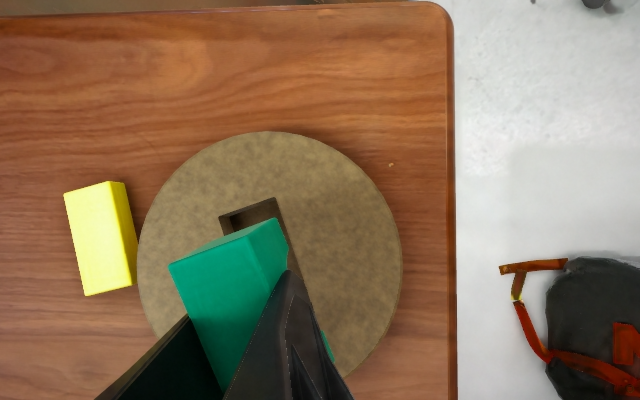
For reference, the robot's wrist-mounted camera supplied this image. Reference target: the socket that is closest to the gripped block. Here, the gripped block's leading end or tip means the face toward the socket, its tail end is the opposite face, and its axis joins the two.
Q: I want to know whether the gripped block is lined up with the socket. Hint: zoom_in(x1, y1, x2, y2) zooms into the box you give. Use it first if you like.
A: zoom_in(130, 50, 480, 400)
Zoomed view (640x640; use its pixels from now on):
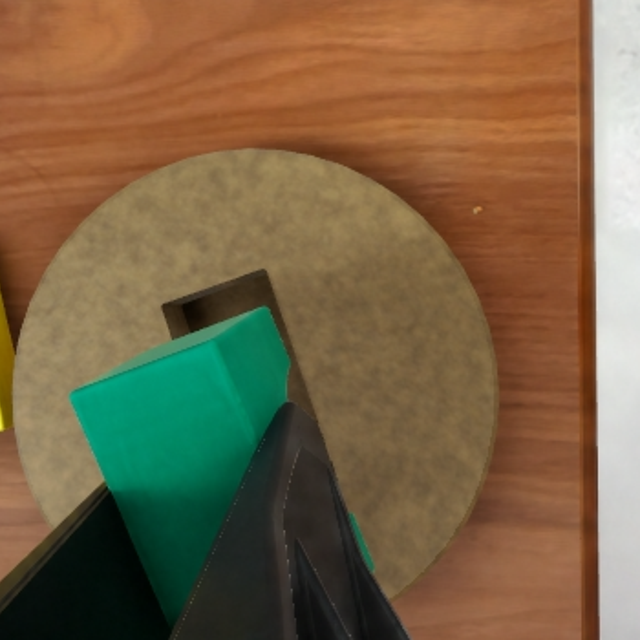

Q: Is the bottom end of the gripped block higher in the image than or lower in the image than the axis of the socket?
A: Lower

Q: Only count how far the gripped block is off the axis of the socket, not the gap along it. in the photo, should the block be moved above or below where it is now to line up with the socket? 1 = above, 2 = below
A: 1
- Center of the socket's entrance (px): (248, 393)
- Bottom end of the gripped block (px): (261, 458)
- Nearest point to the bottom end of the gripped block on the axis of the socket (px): (206, 420)
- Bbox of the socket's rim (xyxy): [160, 267, 339, 520]

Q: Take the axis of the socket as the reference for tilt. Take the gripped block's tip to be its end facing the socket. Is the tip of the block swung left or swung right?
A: It's swung right.

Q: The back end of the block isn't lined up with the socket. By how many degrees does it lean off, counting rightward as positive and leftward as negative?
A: -6°

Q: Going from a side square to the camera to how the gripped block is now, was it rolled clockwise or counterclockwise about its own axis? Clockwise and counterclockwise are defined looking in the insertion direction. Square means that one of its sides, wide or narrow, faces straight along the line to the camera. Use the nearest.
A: Clockwise

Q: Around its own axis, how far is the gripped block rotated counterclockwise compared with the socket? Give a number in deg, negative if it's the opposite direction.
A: 1

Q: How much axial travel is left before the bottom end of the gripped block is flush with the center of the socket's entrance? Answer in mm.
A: Can't tell exactly from nearly end-on: probably 37 to 57 mm. A side view would help.
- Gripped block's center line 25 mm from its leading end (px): (217, 518)

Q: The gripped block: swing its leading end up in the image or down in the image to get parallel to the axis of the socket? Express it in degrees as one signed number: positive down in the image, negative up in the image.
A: 11
